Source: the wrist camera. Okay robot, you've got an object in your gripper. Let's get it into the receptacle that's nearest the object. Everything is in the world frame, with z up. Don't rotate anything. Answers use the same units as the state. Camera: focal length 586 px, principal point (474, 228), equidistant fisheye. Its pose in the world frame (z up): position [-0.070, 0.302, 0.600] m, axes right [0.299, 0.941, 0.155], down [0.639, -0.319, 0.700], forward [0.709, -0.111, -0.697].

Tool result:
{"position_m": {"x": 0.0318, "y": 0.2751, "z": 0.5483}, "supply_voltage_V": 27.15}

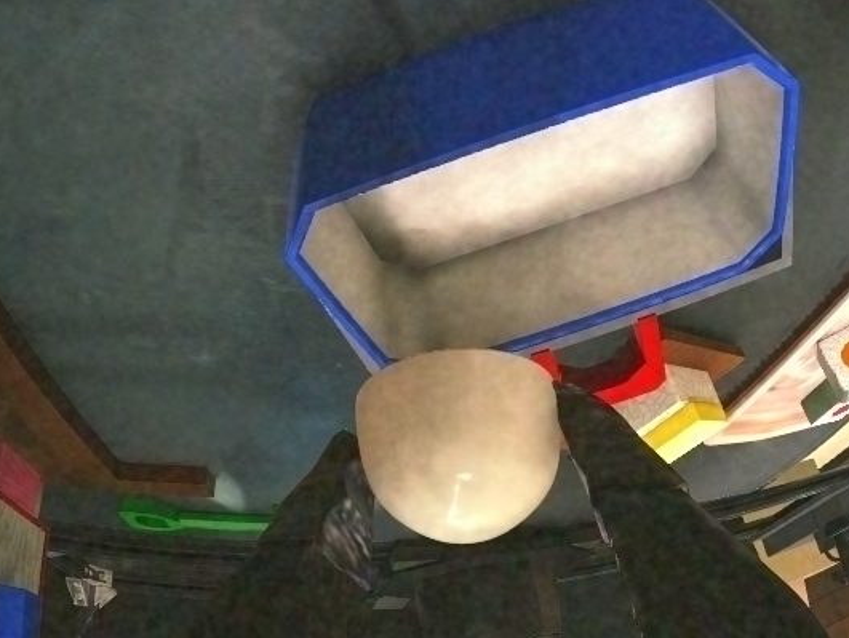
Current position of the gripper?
{"x": 0.0318, "y": 0.2751, "z": 0.5483}

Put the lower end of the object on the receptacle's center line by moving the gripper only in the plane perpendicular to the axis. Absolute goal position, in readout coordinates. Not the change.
{"x": 0.0406, "y": 0.3058, "z": 0.5483}

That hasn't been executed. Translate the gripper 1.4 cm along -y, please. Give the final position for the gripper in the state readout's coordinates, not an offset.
{"x": 0.0318, "y": 0.2611, "z": 0.5483}
